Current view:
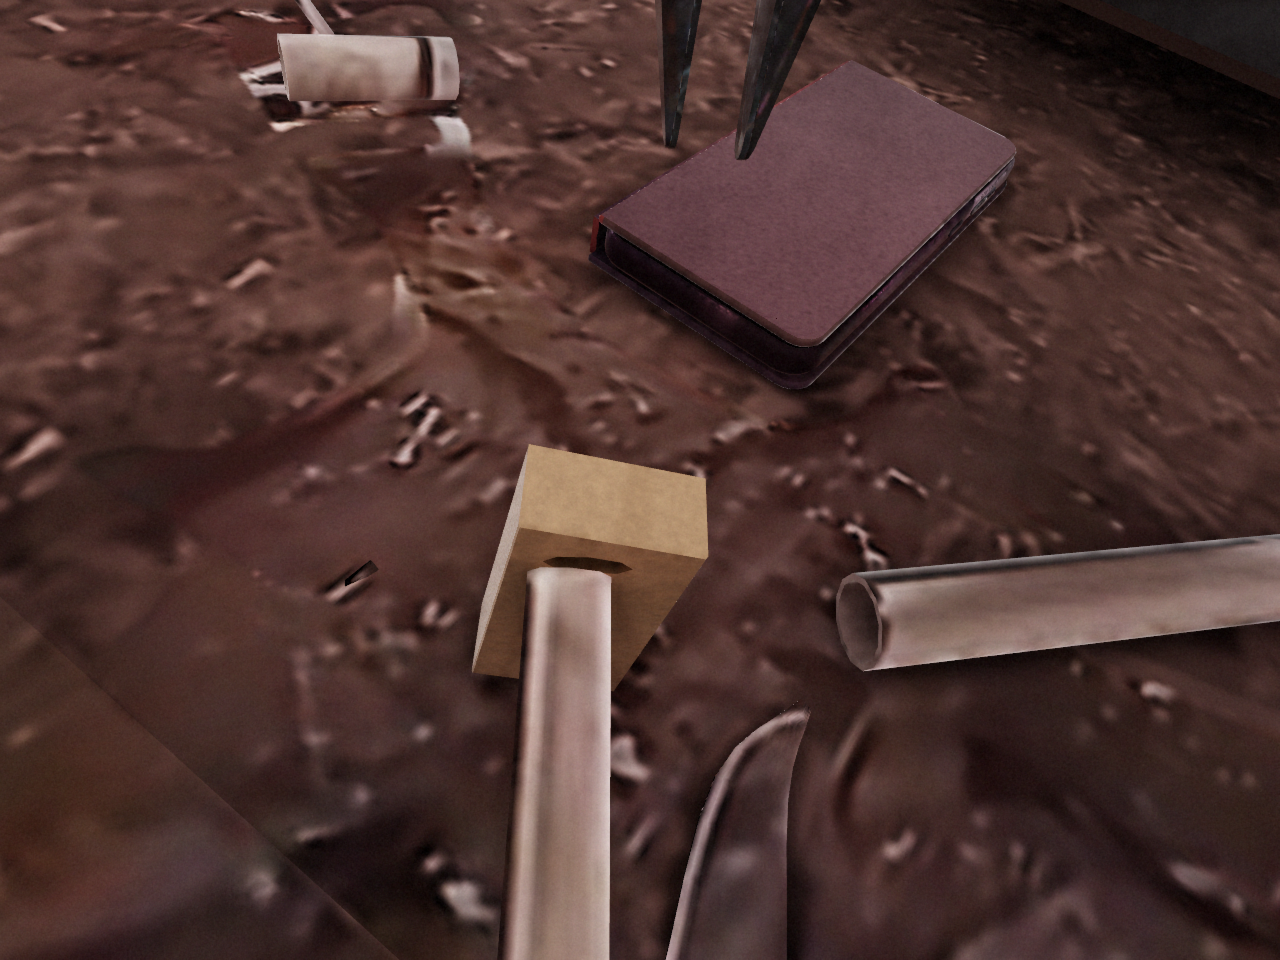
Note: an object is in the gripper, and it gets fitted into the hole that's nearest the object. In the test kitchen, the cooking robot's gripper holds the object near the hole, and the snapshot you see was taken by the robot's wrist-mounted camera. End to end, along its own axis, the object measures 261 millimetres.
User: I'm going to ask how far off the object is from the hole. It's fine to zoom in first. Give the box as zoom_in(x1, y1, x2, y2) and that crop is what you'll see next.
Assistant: zoom_in(410, 460, 740, 790)
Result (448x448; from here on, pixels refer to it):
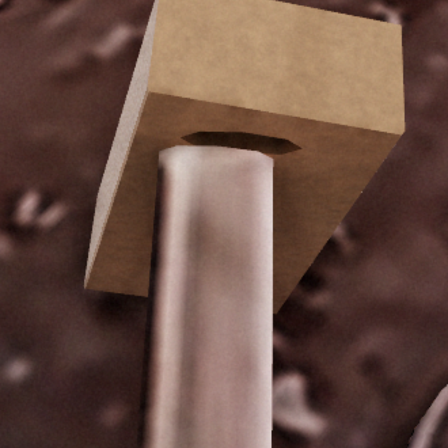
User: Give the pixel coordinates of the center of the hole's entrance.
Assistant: [241, 143]
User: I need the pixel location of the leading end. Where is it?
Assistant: [216, 154]
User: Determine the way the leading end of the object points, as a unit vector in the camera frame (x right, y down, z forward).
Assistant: [-0.02, -0.79, 0.61]
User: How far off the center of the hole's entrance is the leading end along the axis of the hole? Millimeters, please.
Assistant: 0.6 mm
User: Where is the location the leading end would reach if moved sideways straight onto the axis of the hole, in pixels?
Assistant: [241, 147]
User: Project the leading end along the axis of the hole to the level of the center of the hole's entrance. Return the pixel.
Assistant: [216, 150]
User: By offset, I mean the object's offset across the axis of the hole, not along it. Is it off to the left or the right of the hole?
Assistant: left
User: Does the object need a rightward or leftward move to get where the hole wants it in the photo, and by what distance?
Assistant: Rightward, 2.9 mm
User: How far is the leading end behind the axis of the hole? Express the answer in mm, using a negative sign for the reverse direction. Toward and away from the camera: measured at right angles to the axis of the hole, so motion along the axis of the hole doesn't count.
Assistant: 2.2
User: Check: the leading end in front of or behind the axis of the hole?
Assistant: Behind
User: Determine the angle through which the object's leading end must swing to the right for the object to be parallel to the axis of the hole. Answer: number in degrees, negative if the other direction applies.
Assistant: 2
